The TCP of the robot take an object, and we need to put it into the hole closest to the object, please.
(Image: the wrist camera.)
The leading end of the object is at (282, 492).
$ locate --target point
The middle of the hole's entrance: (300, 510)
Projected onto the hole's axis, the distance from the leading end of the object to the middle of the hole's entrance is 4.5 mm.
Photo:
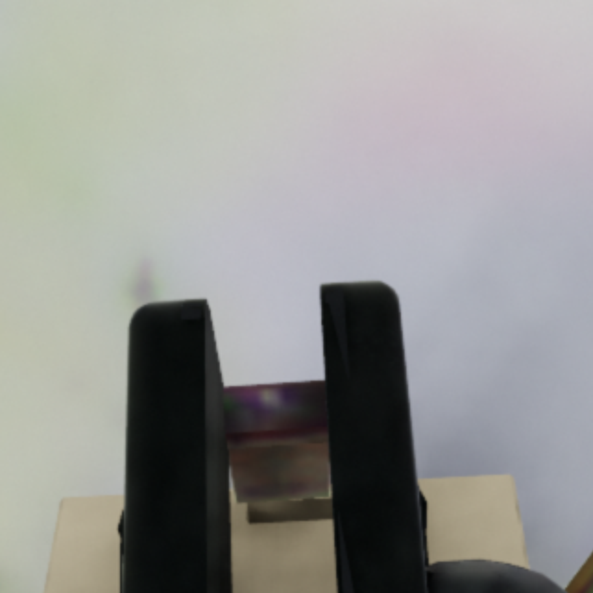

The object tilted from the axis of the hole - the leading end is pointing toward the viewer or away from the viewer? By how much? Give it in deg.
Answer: Away, 24°

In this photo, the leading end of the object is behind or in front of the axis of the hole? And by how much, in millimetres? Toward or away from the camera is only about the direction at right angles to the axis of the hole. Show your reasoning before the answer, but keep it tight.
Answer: Leading end at (282, 492), hole at (300, 510)
Gap along the axis ≈ 4.5 mm
Pushed straight in, it lands at (285, 524)
Its miss has a component of 13.1 px toward the viewer
Scale that way ≈ 6.17 px/mm
Offset = 13.1 / 6.17 = 2.1 mm
Final answer: In front, 2.1 mm

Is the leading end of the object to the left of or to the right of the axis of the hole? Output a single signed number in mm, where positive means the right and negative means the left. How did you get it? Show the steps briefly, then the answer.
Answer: Leading end at (282, 492), hole at (300, 510)
Gap along the axis ≈ 4.5 mm
Pushed straight in, it lands at (285, 524)
Its miss has a component of 15.7 px to the left
Scale that way ≈ 9.37 px/mm
Offset = 15.7 / 9.37 = 1.7 mm
Final answer: -1.7

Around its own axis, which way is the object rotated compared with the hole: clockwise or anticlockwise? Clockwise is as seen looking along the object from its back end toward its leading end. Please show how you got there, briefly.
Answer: Across its leading end, its midline runs from (234, 496) to (330, 489)
Matched to the hole, that would run from (234, 494) to (330, 491)
So it's rolled about 3° anticlockwise
Final answer: Anticlockwise
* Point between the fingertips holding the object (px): (271, 352)
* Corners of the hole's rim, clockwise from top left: (247, 502), (352, 496), (353, 518), (246, 524)
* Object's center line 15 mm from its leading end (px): (277, 426)
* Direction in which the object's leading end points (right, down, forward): [-0.01, 0.47, 0.88]
